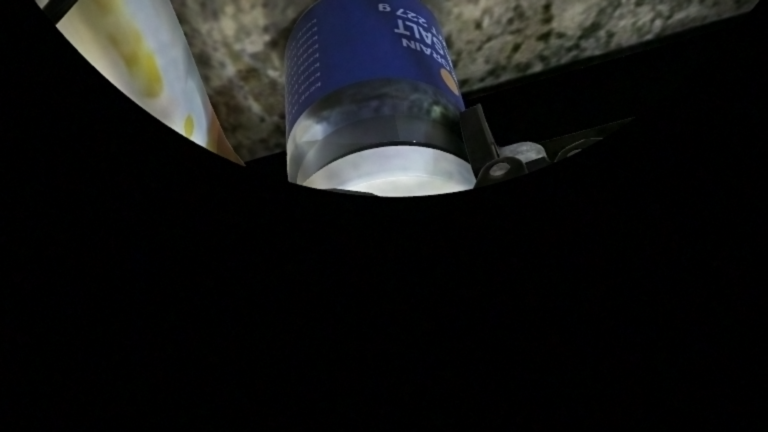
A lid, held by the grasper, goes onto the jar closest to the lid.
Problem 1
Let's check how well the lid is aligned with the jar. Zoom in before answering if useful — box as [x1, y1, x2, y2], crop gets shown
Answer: [260, 0, 580, 320]
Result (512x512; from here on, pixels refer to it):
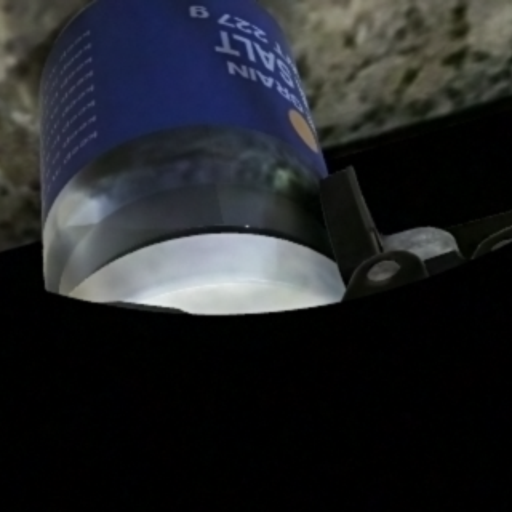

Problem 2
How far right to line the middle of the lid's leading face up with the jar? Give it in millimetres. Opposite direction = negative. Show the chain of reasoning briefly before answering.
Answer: Leading end at (210, 358), jar at (207, 332)
Gap along the axis ≈ 6.3 mm
Pushed straight on, it lands at (205, 334)
Its miss has a component of 1.8 px left
Scale that way ≈ 4.93 px/mm
Offset = 1.8 / 4.93 = 0.4 mm
Answer: +0.4

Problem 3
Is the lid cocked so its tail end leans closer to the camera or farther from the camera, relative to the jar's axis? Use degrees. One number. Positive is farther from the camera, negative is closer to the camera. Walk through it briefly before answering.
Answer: Leading end at (210, 358)
10 mm back along its center line: (216, 397)
If it were straight, that would be at (217, 399)
The difference has a component of 1.8 px closer to the camera
At about 3.02 px/mm, that's 1.8 / 3.02 = 0.6 mm
Its tail end leans asin(0.6 / 10) = 3° that way, so its leading end points farther from the camera
Answer: -3

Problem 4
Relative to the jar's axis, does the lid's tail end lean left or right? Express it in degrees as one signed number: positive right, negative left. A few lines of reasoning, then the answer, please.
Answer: Leading end at (210, 358)
10 mm back along its center line: (216, 397)
If it were straight, that would be at (217, 399)
The difference has a component of 0.6 px left
At about 5.22 px/mm, that's 0.6 / 5.22 = 0.1 mm
Its tail end leans asin(0.1 / 10) = 1° that way, so its leading end points right
Answer: -1
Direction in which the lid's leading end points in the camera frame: [-0.11, -0.73, 0.67]
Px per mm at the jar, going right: 4.9
